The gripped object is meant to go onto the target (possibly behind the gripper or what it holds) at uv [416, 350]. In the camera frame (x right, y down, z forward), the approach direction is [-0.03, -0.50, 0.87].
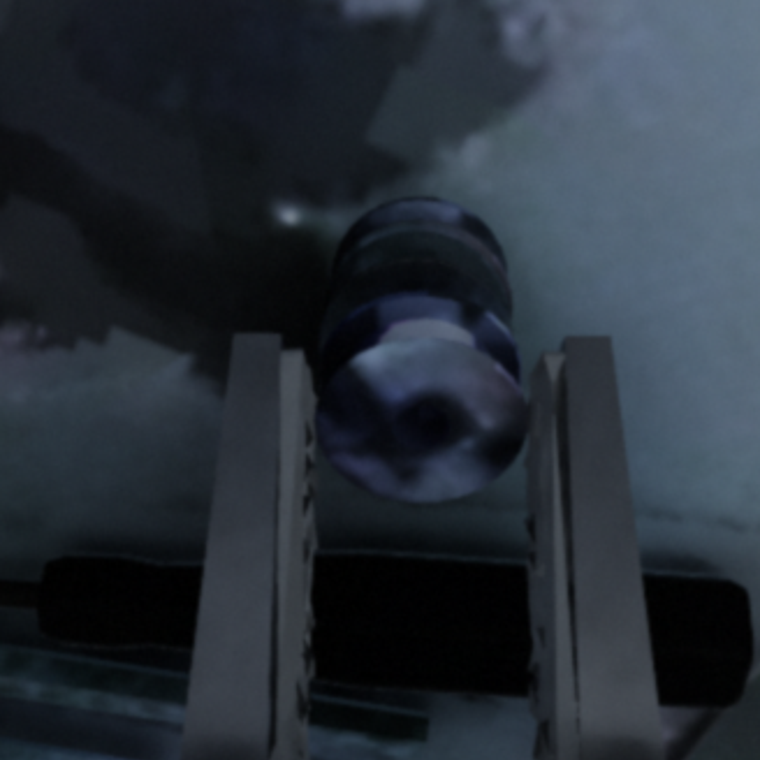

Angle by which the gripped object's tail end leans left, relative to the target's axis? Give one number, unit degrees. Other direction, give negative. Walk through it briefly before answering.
Leading end at (420, 373)
10 mm back along its center line: (421, 434)
If it were straight, that would be at (420, 418)
The difference has a component of 1.0 px right
At about 9.9 px/mm, that's 1.0 / 9.9 = 0.1 mm
Its tail end leans asin(0.1 / 10) = 1° that way, so its leading end points left
Answer: -1
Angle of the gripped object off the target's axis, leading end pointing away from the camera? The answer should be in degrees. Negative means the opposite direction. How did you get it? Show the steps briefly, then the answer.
If it were straight, the gripped object would be seen about 26° from end-on
It's seen about 38° from end-on
Its tail end leans 38 - 26 = 12° farther from the camera, so its leading end points closer to the camera
Answer: -12
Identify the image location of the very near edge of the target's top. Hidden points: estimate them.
(416, 257)
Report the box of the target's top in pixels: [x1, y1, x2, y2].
[318, 257, 513, 436]
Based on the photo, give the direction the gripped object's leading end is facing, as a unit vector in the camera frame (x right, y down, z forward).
[-0.04, -0.66, 0.75]
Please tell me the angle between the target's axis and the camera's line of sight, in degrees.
25
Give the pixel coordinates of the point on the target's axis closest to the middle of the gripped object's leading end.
(416, 371)
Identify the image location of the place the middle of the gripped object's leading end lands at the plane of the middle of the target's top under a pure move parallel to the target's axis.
(420, 352)
